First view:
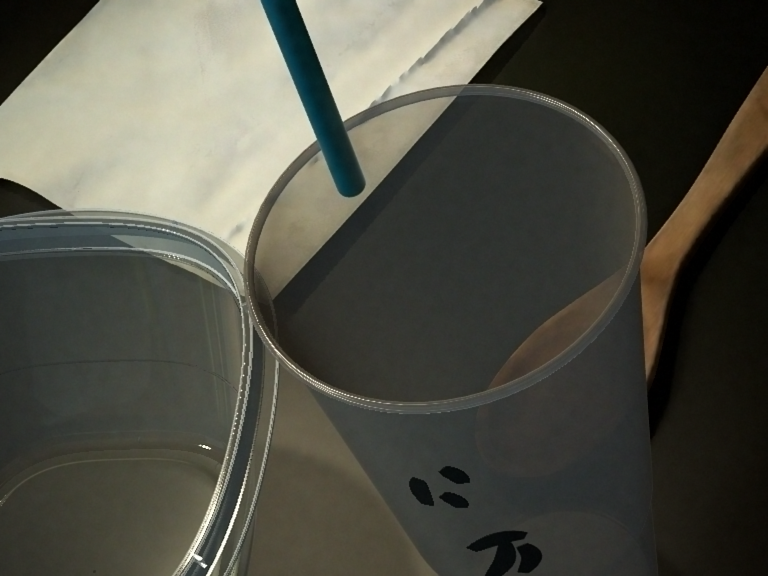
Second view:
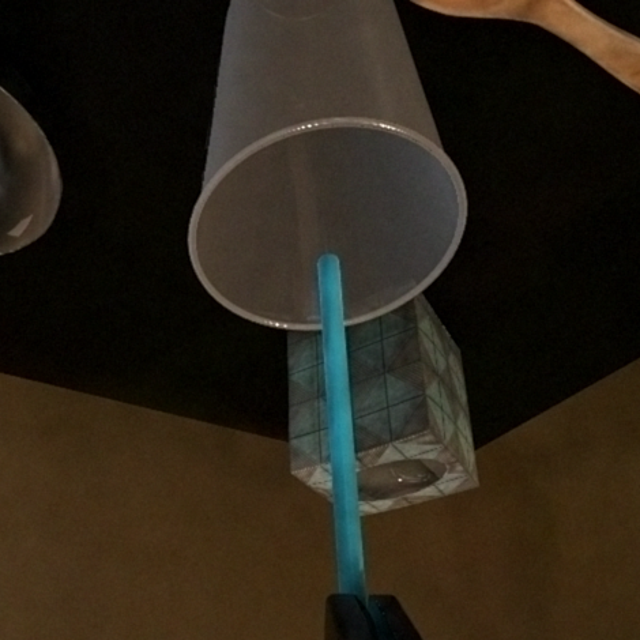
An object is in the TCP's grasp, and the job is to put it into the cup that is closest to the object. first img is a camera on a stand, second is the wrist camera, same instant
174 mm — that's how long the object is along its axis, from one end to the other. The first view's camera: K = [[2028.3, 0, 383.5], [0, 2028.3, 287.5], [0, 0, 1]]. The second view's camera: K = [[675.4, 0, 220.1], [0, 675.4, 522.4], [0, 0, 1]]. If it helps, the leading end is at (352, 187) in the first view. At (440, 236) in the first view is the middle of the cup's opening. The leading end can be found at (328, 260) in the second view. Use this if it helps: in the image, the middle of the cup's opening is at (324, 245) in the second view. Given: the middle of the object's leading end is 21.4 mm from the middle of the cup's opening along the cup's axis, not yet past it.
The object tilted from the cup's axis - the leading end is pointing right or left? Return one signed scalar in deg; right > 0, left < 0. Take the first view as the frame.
0

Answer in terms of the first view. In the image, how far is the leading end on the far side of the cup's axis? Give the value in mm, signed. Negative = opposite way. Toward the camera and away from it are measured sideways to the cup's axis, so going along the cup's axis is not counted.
4.5
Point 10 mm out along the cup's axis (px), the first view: (431, 210)
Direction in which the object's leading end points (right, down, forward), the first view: [0.24, 0.59, 0.77]
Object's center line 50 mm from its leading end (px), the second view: (337, 390)
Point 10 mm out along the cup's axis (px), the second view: (325, 267)
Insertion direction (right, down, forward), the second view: [0.00, -0.93, 0.37]
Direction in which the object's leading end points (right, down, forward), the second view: [0.00, -0.93, 0.38]
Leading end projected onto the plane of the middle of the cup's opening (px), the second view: (324, 210)
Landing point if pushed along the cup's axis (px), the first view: (374, 245)

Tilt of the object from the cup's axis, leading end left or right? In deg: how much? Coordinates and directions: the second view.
0°
